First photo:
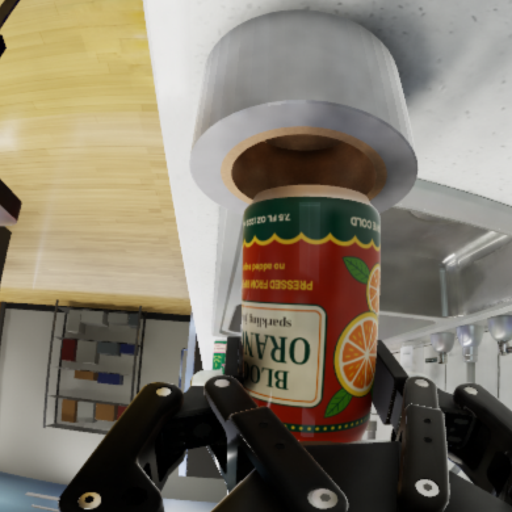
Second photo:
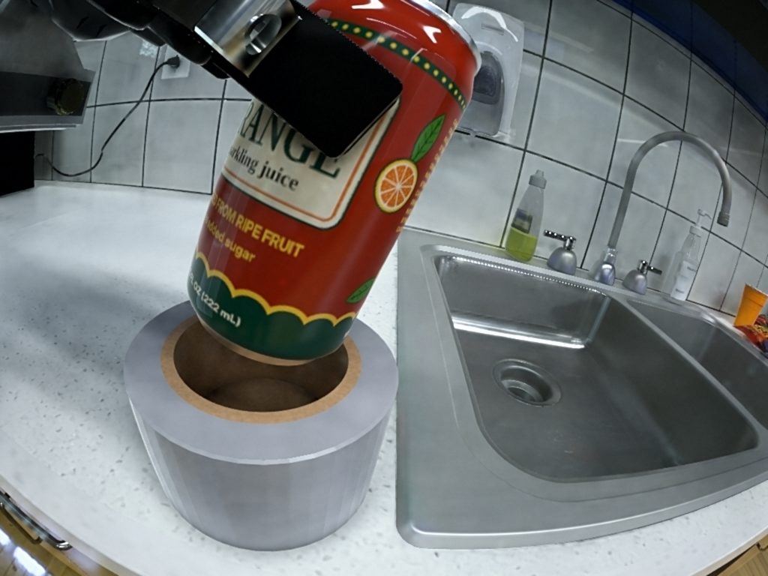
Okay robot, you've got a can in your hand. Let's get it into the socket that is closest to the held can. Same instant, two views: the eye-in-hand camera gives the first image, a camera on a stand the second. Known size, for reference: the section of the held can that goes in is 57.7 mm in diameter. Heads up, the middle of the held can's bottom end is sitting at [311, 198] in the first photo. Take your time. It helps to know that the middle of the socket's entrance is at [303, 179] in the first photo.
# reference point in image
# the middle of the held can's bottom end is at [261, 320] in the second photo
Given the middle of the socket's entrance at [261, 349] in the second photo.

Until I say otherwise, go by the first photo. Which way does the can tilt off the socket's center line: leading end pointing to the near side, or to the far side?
Near side
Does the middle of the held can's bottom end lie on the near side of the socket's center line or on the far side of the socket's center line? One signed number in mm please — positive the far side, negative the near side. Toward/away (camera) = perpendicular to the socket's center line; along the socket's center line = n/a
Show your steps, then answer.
The first photo: leading end at [311, 198], socket at [303, 179]
The second photo: leading end at [261, 320], socket at [261, 349]
Let g be the gap along the axis, d the offset away from the first photo's camera, and s the offset to the right in the first photo
s ≈ 3.2 mm
In the first photo it looks 8.3 mm out along the axis: 0.84 g + 0.54 d - 0.01 s = 8.3
In the second photo it looks 0.1 mm across the axis (right is positive): 1.0 d + 0.09 s = 0.1
Solving: g = 10.0 mm, d = -0.2 mm
=> -0.2
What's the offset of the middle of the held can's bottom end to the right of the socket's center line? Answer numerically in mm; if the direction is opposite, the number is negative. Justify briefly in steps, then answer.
Leading end at [311, 198], socket at [303, 179]
Gap along the axis ≈ 10.0 mm
Pushed straight in, it lands at [311, 178]
Its miss has a component of 7.3 px right
Scale that way ≈ 2.3 px/mm
Offset = 7.3 / 2.3 = 3.2 mm
=> 3.2
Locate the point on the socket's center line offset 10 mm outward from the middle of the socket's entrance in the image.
[304, 198]
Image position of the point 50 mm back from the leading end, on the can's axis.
[309, 316]
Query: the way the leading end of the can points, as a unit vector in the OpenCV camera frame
[0.02, -0.99, -0.12]
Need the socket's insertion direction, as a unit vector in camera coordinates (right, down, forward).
[0.07, -0.99, 0.15]
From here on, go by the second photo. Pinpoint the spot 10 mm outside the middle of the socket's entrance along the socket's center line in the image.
[261, 324]
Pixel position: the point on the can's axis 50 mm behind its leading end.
[317, 184]
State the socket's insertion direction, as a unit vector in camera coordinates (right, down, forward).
[-0.19, 0.91, 0.37]
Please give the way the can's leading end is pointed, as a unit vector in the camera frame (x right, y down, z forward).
[-0.45, 0.85, 0.29]
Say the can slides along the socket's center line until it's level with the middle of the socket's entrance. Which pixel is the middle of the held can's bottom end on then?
[261, 344]
